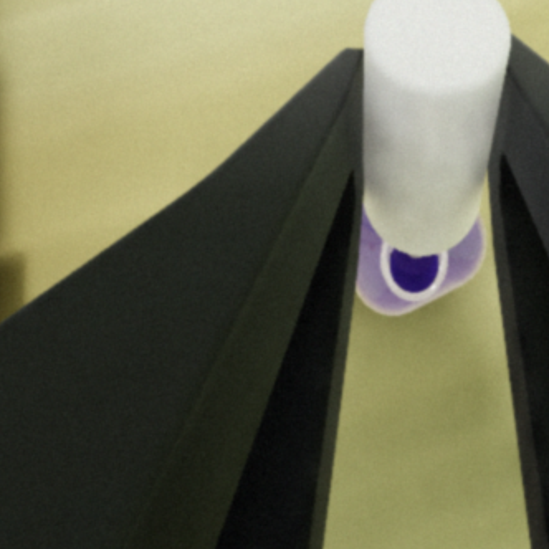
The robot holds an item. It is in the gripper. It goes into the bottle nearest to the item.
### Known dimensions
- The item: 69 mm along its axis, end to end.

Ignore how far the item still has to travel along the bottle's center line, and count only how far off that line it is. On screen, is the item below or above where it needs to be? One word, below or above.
above

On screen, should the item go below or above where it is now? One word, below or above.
below

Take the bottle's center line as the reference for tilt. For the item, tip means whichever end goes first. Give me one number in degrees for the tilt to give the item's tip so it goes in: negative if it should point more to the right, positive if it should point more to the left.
-2°

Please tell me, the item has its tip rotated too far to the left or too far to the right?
Too far to the left.

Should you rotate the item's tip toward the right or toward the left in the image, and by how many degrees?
Toward the right, 2°

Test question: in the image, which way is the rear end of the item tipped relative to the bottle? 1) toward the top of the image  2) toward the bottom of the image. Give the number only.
1

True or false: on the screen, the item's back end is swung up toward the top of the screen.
True

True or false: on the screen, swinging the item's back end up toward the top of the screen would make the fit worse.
True
